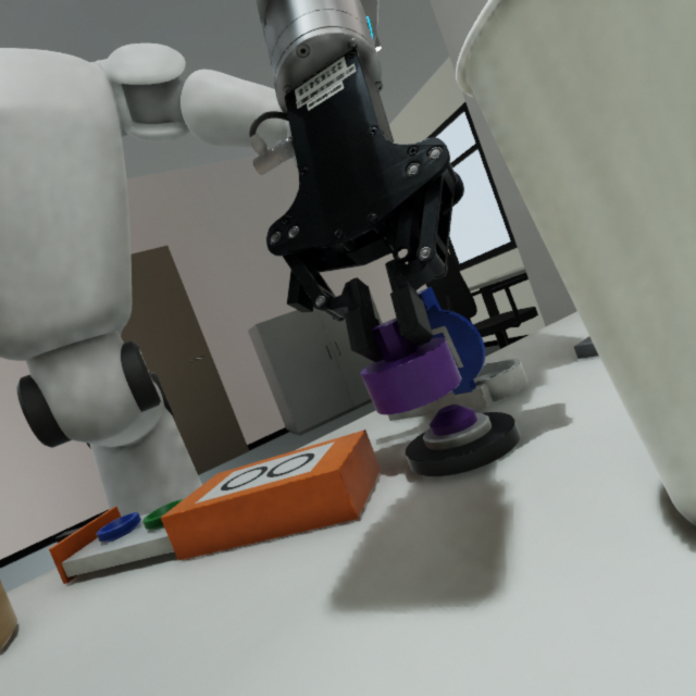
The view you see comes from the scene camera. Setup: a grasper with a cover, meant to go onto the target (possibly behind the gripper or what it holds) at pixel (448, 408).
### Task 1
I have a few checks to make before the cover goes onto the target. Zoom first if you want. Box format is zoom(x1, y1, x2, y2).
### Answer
zoom(340, 290, 530, 480)
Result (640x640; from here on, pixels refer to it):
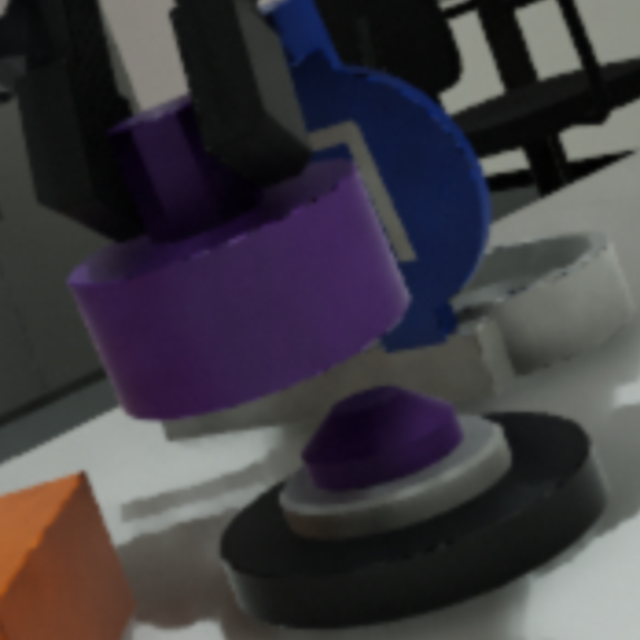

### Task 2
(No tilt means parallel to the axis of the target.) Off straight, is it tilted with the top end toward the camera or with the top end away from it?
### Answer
Top toward

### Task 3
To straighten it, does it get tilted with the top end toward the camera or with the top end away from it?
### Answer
Top away

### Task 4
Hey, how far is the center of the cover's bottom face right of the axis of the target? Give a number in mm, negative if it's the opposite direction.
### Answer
-10

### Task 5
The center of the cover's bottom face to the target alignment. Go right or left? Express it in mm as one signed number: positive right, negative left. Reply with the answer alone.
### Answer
10

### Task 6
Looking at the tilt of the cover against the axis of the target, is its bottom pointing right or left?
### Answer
Right

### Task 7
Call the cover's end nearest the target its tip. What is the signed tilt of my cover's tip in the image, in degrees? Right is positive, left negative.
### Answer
2°

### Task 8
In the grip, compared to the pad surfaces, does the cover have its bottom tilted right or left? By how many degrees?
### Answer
0°

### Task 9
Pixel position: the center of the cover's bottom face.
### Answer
[263, 352]

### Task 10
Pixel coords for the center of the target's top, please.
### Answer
[364, 399]

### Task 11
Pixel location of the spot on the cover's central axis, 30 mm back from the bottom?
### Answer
[171, 130]

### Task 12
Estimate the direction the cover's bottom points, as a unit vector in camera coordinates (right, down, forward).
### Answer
[0.39, 0.91, 0.10]

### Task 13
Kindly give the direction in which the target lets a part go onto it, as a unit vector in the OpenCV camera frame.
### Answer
[0.36, 0.93, 0.05]

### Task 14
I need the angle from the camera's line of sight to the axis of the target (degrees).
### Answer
76°

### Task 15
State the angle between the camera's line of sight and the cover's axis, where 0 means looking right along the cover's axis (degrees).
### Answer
75°

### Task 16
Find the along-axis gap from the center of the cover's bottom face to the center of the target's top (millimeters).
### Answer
11 mm

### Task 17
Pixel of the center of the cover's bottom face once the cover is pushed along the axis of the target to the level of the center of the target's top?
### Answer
[293, 430]
